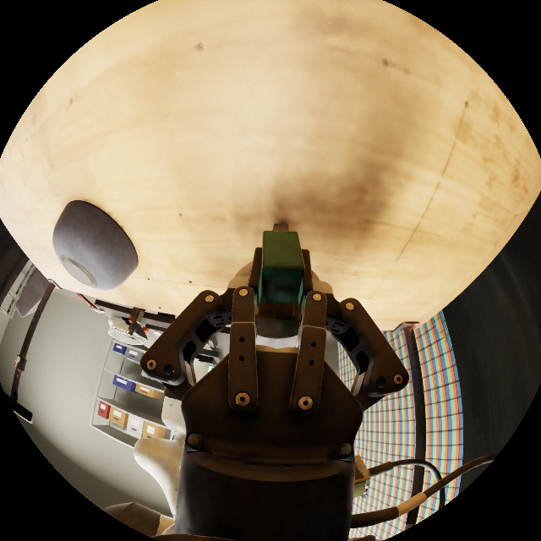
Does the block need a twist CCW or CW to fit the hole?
It needs a 5° twist CW.
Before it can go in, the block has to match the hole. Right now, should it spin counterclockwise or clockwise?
clockwise
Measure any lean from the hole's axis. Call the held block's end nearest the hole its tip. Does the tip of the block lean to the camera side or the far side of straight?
It leans to the camera side, by 5°.
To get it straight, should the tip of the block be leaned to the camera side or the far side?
Lean it 5° to the far side.
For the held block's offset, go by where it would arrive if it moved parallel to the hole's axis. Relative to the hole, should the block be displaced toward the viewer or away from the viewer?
Toward the viewer
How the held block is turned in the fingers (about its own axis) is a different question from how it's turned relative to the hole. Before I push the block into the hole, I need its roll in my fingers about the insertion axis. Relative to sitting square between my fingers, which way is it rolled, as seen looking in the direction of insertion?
Counterclockwise
